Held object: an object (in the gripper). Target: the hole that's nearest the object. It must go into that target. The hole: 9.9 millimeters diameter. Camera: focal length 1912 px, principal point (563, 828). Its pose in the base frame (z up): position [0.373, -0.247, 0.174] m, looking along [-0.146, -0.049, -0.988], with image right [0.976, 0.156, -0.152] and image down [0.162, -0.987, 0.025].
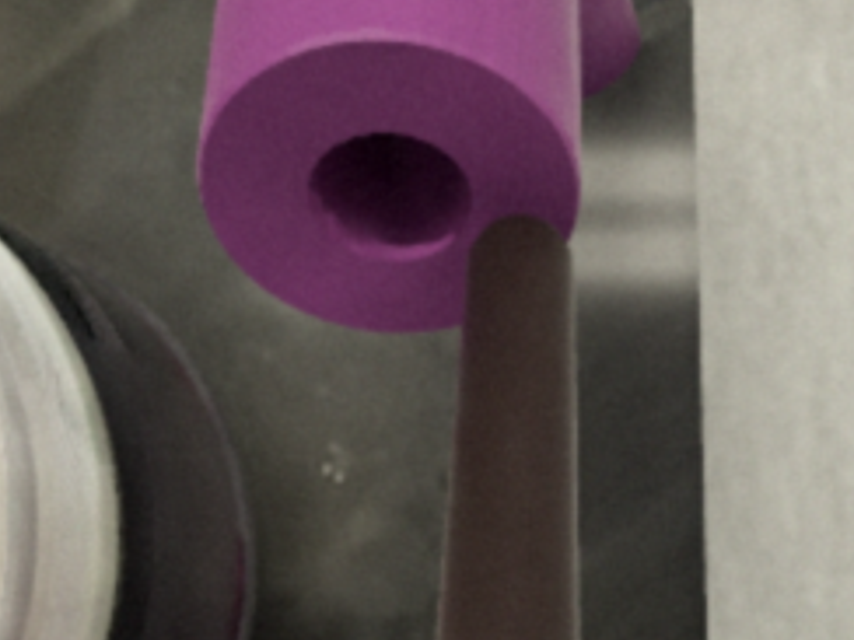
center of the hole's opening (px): (389, 199)
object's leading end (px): (521, 240)
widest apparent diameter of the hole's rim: 166 px
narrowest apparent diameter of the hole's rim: 127 px
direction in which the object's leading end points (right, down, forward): [0.01, -0.87, 0.49]
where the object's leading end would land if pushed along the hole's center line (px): (521, 231)
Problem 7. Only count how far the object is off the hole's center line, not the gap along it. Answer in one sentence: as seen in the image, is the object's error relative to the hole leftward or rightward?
Its error is rightward.
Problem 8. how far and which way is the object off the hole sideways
8 mm right
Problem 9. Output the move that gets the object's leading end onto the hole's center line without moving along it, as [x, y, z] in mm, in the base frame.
[-7.6, 0.1, 3.4]
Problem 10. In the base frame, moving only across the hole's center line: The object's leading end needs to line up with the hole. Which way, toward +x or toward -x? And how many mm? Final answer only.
8 mm -x
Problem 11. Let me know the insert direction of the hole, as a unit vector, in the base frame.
[-0.22, 0.84, -0.50]
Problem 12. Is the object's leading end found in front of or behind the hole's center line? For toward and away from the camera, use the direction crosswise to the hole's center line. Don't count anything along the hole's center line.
behind
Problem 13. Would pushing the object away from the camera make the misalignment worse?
Yes
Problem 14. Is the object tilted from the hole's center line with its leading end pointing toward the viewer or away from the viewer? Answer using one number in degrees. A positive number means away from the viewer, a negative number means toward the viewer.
0
